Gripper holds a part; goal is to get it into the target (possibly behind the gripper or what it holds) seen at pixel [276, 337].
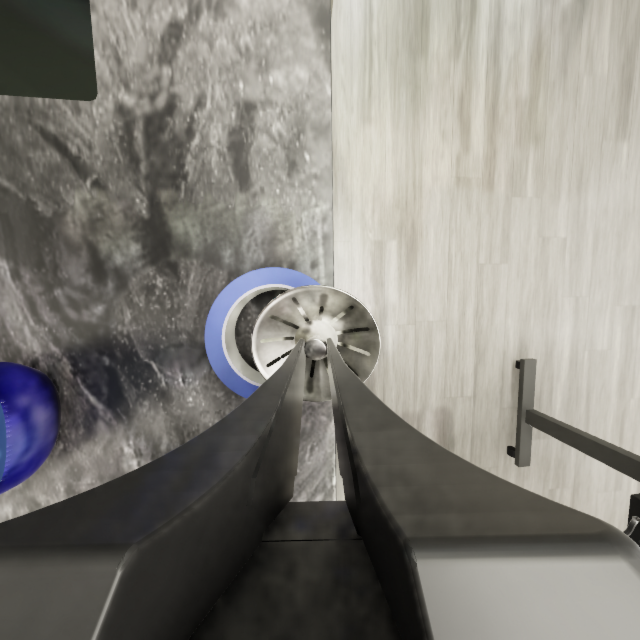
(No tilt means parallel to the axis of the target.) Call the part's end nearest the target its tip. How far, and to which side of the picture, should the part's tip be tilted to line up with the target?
5° to the left

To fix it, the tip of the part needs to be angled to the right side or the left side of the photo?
It needs to be angled to the left side.

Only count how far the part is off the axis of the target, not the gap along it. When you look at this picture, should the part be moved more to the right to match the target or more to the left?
left

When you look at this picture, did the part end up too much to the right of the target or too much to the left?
right

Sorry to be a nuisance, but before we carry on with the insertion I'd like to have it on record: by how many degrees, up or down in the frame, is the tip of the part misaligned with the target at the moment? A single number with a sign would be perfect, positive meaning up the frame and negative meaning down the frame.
+16°

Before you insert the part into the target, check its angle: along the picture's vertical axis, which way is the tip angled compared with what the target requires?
Up
